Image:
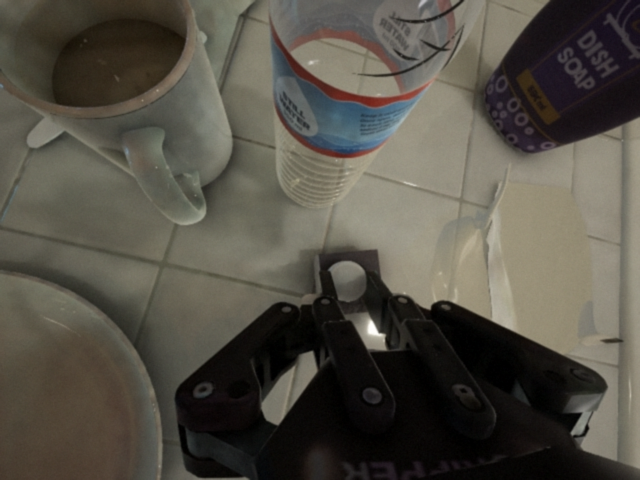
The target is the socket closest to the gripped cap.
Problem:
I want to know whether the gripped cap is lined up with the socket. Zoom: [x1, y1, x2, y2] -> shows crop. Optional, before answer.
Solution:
[280, 230, 380, 330]
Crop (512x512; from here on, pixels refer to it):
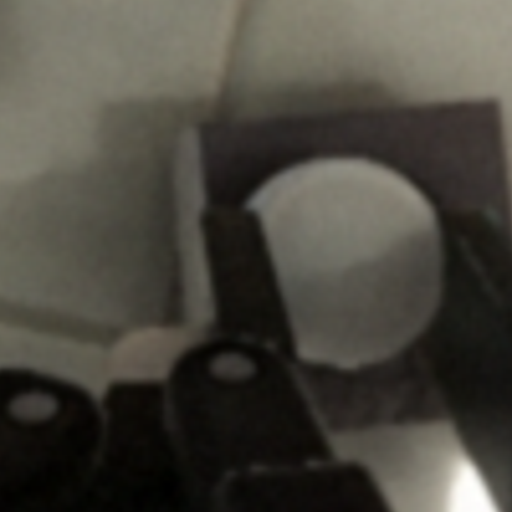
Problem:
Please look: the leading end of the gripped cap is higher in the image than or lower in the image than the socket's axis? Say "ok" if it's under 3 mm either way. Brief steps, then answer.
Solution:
Leading end at (328,260), socket at (360,259)
Gap along the axis ≈ 2.5 mm
Pushed straight in, it lands at (323,260)
Its miss has a component of 0.3 px toward the bottom of the picture
Scale that way ≈ 7.65 px/mm
Offset = 0.3 / 7.65 = 0.0 mm
Answer: ok
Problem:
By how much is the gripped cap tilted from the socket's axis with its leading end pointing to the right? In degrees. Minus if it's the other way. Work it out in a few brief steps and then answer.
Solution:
Leading end at (328,260)
10 mm back along its center line: (344,261)
If it were straight, that would be at (346,260)
The difference has a component of 2.6 px to the left
At about 7.93 px/mm, that's 2.6 / 7.93 = 0.3 mm
Its back end leans asin(0.3 / 10) = 2° that way, so its leading end points to the right
Answer: 2
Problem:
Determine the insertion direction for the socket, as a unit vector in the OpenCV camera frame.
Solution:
[-0.14, 0.15, 0.98]
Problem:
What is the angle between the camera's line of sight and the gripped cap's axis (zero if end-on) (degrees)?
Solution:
11 degrees
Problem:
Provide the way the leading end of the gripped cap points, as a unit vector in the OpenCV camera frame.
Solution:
[-0.11, 0.14, 0.98]
